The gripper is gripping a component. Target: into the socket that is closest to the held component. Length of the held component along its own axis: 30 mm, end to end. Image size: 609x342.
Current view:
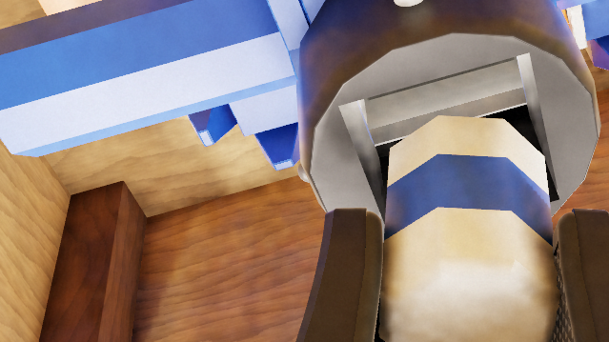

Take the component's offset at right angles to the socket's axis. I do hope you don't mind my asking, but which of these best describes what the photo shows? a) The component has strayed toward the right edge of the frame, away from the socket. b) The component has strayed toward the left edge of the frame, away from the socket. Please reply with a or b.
a

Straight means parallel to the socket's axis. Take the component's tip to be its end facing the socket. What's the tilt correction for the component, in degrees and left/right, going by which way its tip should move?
9° left

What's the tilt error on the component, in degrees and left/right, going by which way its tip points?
9° right

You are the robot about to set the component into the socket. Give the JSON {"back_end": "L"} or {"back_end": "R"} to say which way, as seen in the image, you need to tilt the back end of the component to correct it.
{"back_end": "R"}

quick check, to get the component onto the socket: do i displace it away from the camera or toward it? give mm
away from the camera, 1.6 mm

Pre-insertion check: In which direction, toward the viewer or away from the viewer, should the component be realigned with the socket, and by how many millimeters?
Away from the viewer, 1.6 mm
